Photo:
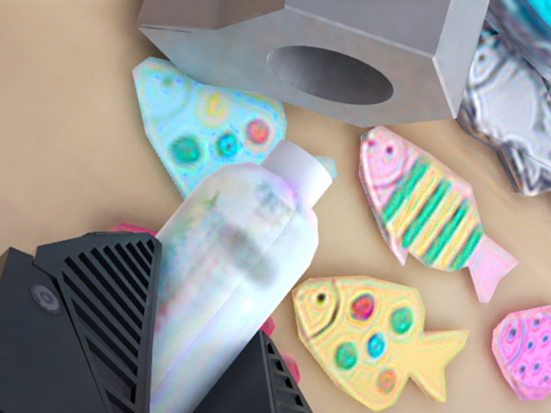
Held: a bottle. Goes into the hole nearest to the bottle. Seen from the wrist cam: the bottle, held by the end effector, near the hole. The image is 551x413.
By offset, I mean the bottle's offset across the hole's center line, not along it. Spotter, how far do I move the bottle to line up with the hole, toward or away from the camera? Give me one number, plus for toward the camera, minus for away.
-9 mm

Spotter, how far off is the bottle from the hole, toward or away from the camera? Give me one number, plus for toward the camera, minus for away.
+9 mm

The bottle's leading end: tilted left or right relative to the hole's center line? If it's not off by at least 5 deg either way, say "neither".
Right

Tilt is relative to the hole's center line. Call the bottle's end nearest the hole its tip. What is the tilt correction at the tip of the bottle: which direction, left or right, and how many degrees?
Left, 21.7°

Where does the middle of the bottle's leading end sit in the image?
(305, 161)

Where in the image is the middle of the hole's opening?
(329, 77)

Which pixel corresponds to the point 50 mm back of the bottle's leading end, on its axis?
(165, 333)

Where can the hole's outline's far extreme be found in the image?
(322, 98)

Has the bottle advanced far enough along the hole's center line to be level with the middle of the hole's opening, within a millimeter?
No

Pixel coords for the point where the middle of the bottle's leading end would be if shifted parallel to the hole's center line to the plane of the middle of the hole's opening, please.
(335, 63)

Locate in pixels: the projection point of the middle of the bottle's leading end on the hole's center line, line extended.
(300, 171)
